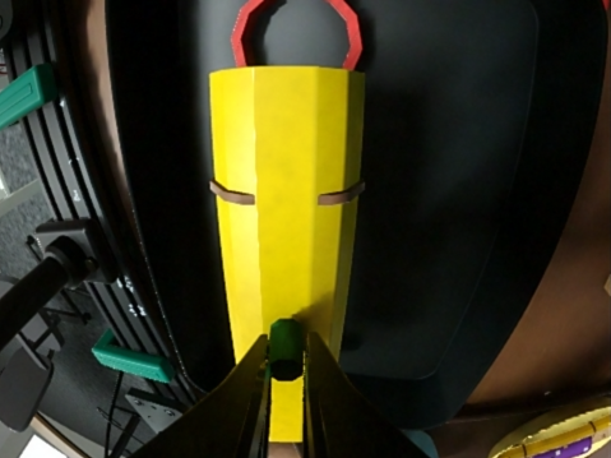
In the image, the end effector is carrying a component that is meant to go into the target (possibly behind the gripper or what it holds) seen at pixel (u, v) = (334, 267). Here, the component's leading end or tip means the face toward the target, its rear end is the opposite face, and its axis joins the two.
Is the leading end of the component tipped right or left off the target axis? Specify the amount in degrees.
Left, 11°
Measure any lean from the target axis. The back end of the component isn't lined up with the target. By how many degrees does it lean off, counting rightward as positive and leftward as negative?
+11°
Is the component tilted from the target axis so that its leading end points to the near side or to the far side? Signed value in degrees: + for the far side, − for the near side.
7
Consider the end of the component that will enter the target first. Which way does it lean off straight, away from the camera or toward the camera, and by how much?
Away from the camera, 7°
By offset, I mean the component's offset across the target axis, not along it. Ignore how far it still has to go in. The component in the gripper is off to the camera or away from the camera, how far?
Away from the camera, 2.9 mm.
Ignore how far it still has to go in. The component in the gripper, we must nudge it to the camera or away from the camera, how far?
To the camera, 2.9 mm.
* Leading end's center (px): [287, 293]
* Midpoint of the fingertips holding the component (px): [285, 352]
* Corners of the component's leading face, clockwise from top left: [209, 74], [366, 74], [330, 408], [243, 407]
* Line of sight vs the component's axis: 36°
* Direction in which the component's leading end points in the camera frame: [0.02, -0.46, 0.89]
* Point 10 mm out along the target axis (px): [331, 283]
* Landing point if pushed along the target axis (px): [297, 264]
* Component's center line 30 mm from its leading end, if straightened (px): [264, 357]
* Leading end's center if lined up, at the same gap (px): [329, 297]
